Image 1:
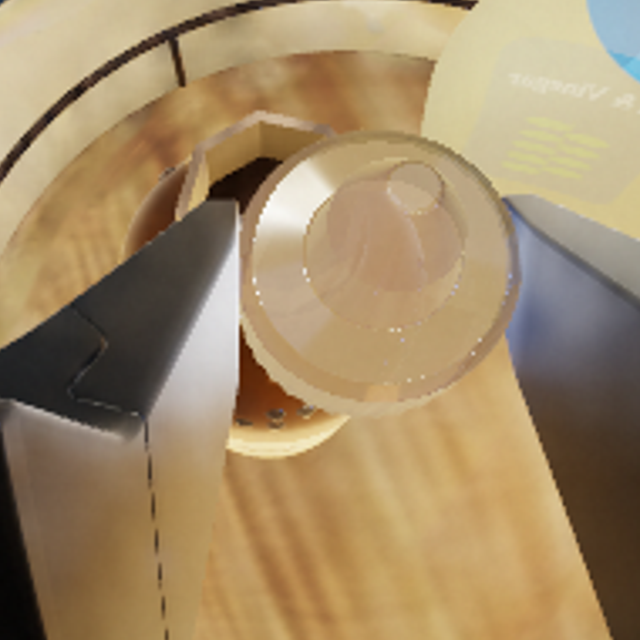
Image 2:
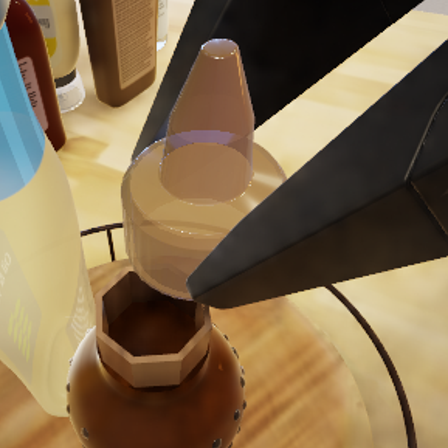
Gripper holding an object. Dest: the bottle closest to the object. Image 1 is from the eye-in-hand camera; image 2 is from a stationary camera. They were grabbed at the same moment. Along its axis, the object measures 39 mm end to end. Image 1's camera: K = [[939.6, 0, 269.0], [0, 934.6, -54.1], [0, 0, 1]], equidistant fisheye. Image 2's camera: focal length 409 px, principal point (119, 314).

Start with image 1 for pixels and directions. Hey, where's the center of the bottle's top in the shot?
(273, 198)
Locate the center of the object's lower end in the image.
(365, 293)
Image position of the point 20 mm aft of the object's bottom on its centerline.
(386, 248)
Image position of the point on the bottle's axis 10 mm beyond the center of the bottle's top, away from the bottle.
(274, 171)
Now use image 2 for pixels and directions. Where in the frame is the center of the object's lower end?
(196, 242)
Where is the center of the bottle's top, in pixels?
(151, 309)
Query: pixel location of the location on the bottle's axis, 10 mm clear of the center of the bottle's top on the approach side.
(150, 281)
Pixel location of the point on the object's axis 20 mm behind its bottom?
(205, 164)
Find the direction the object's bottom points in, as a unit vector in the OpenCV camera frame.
[0.08, 0.51, 0.85]
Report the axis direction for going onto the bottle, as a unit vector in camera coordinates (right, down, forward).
[0.08, 0.51, 0.86]
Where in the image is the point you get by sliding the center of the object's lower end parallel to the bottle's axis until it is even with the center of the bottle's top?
(195, 253)
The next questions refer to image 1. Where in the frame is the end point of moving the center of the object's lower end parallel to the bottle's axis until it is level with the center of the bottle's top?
(362, 300)
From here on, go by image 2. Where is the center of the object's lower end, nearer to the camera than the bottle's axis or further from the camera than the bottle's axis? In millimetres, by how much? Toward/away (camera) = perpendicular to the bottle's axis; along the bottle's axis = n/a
15.0 mm further
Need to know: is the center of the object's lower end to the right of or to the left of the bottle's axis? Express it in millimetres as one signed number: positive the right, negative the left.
8.5
